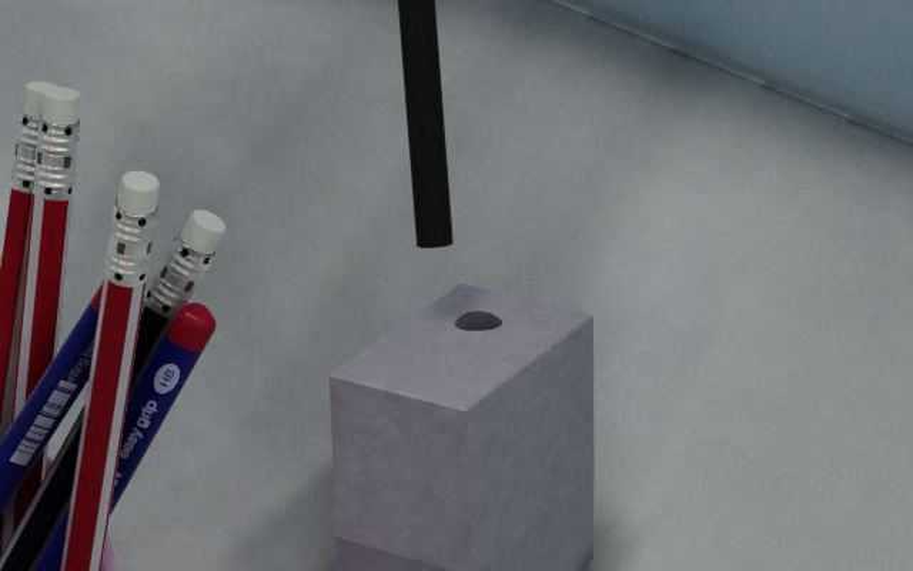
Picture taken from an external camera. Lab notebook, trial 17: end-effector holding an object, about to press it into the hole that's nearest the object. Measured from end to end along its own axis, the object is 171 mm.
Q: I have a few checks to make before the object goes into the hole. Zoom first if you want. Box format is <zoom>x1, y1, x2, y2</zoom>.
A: <zoom>190, 70, 540, 420</zoom>
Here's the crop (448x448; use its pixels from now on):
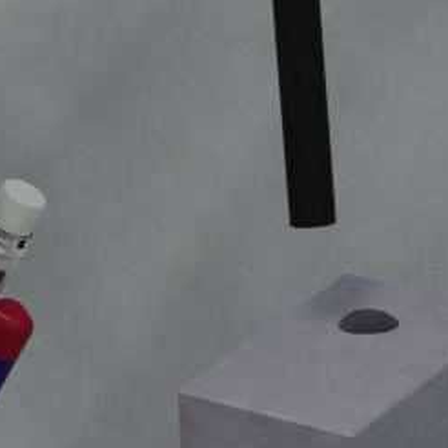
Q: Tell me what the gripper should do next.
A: Swing the object's rear end 3 degrees to the right and 9 degrees nearer to the camera, pivoting on its leading end. Shift the object 8.2 mm to the right. Then slide it straight in.
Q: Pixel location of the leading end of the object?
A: [312, 222]
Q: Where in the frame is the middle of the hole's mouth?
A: [368, 322]
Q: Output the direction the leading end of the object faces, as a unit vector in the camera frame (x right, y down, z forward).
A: [0.07, 0.96, 0.27]
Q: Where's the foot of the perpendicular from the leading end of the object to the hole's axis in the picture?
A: [366, 219]
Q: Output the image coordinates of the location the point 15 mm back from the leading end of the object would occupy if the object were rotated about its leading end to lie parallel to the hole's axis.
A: [310, 131]
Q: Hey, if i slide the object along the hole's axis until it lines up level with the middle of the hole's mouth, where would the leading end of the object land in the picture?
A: [315, 325]
